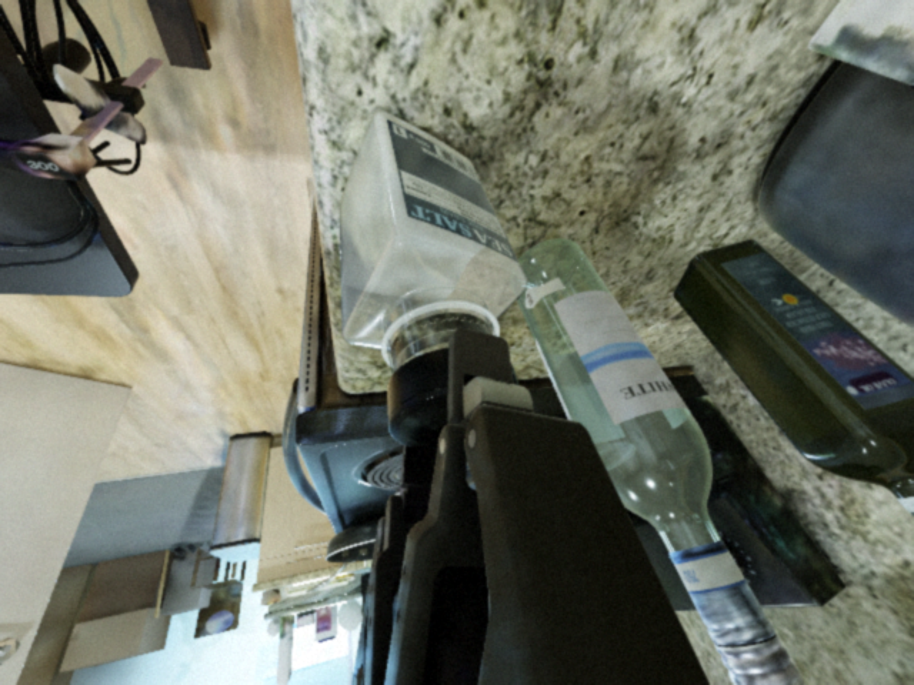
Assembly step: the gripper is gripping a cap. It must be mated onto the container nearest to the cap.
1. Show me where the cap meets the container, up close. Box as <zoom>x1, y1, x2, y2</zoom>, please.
<zoom>360, 280, 570, 490</zoom>
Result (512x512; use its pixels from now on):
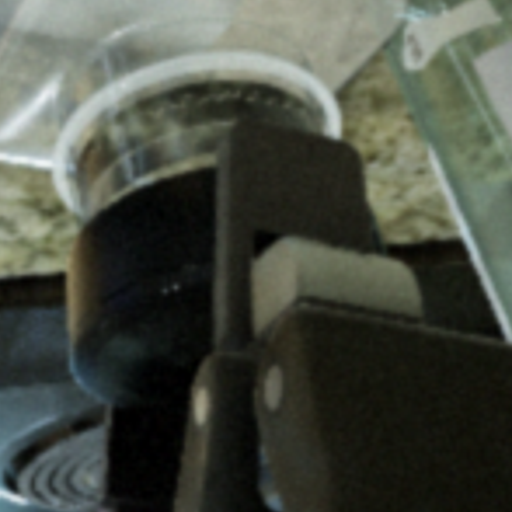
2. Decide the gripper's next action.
Tilt the cap's rear end 4° to the right, pivoting on its leading end. Then slide it straight on.
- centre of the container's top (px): [217, 227]
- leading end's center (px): [224, 253]
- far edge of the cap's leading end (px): [239, 319]
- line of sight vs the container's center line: 59°
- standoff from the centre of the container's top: 5.3 mm
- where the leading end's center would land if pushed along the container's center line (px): [218, 228]
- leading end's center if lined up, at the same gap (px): [222, 253]
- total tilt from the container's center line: 4°
